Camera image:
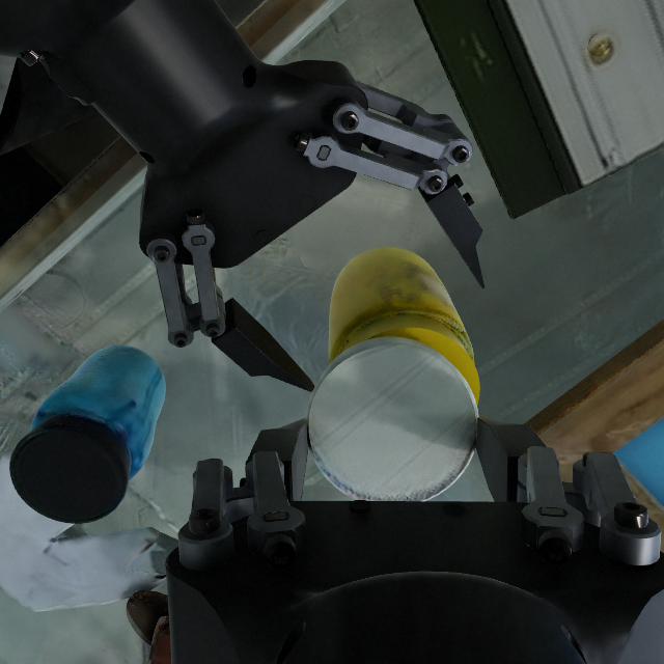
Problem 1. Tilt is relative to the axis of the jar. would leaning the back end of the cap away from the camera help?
yes
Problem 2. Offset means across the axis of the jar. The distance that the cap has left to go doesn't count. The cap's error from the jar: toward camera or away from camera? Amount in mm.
Away from camera, 2.9 mm.
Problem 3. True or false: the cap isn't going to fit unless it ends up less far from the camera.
True
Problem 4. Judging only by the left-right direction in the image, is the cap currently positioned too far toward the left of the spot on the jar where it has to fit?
Yes
